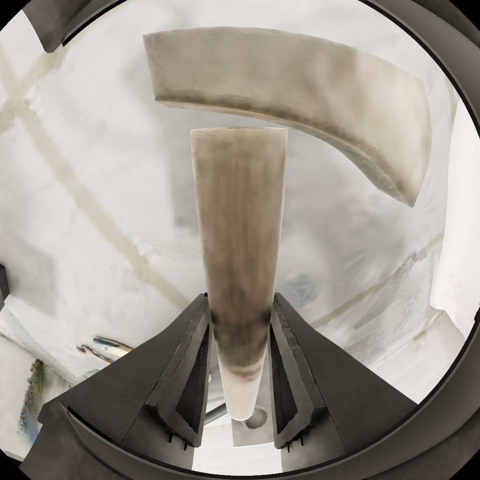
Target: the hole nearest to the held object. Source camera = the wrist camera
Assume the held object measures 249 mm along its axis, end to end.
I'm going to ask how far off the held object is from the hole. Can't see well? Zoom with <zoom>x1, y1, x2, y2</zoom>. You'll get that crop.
<zoom>180, 350, 310, 480</zoom>
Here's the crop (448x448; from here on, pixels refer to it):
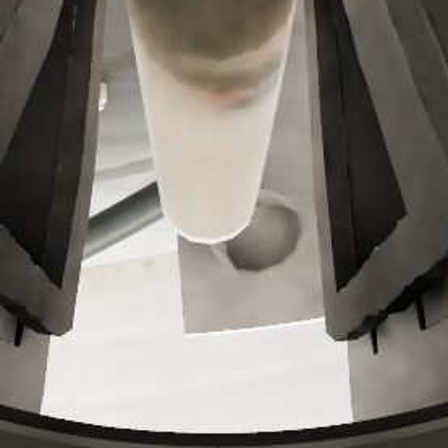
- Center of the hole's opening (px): [253, 229]
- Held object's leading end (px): [208, 202]
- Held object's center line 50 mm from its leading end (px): [203, 148]
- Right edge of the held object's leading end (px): [255, 202]
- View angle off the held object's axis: 16°
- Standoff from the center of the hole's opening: 13.5 mm
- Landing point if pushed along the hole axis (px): [219, 212]
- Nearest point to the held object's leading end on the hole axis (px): [243, 221]
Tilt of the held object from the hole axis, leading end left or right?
Left
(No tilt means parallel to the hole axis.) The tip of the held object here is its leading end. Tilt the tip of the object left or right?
Right
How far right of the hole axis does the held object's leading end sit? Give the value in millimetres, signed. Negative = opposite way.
-9.8
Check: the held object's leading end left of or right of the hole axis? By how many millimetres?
Left, 9.8 mm
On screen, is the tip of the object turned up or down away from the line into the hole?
down
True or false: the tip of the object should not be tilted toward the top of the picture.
False
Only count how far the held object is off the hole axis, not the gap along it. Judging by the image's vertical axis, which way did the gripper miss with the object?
Up
